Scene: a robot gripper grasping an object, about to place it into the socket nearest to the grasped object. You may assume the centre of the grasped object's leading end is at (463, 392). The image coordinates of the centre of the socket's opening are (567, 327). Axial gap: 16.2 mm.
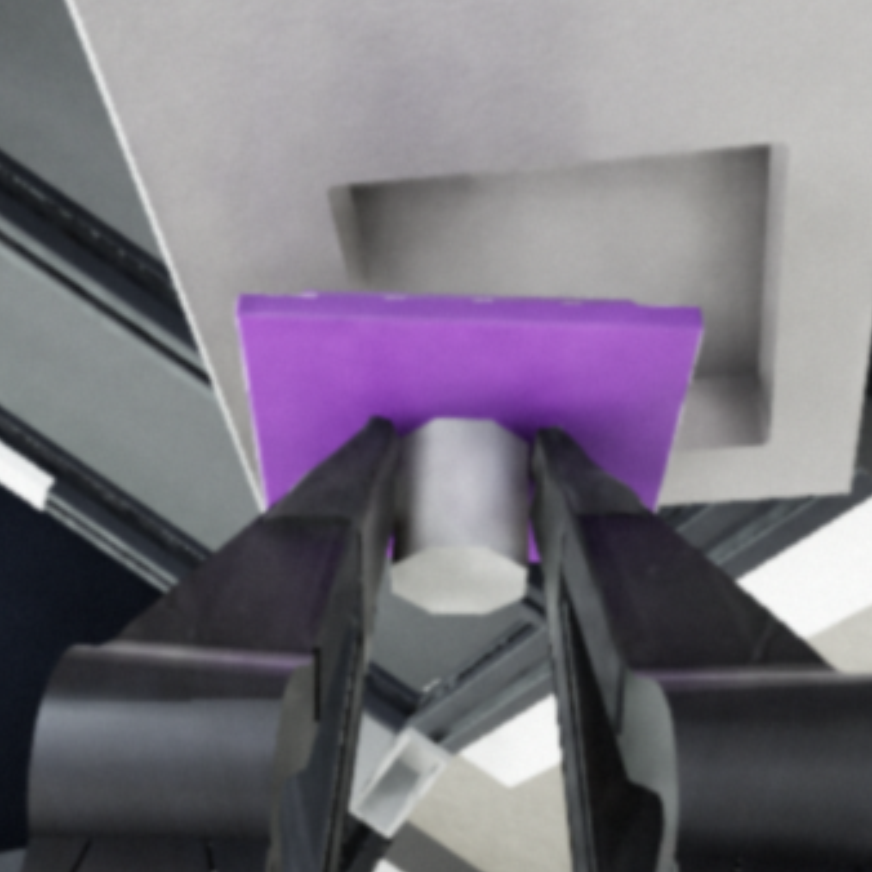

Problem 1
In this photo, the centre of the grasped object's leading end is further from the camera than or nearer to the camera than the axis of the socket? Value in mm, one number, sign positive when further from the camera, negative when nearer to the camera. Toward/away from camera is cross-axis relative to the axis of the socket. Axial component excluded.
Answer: -5

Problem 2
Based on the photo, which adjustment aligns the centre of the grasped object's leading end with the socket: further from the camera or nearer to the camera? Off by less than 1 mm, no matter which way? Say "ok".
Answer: further

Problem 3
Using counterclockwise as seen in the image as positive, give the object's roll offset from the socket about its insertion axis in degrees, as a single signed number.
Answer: -9

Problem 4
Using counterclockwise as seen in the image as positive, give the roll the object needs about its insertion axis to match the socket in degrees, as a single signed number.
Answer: 9

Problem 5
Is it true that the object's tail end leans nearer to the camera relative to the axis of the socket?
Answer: no

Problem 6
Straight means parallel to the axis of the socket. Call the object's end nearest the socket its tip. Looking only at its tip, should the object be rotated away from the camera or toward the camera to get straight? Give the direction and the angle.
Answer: Away from the camera, 5°

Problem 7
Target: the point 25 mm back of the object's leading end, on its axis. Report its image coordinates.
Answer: (459, 560)

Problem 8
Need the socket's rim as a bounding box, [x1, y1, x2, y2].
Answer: [324, 141, 789, 471]

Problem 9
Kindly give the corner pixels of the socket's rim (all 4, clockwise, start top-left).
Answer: (324, 186), (789, 141), (769, 445), (396, 471)

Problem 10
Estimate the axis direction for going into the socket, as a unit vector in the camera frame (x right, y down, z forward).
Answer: [0.03, -0.78, 0.63]

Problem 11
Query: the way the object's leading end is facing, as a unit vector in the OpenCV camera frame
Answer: [0.03, -0.83, 0.55]

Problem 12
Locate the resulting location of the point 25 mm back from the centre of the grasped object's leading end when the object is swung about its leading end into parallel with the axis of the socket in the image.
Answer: (461, 550)

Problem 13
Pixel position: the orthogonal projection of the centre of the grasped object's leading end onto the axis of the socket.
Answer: (572, 415)

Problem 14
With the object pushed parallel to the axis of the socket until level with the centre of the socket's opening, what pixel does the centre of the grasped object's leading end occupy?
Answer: (464, 304)
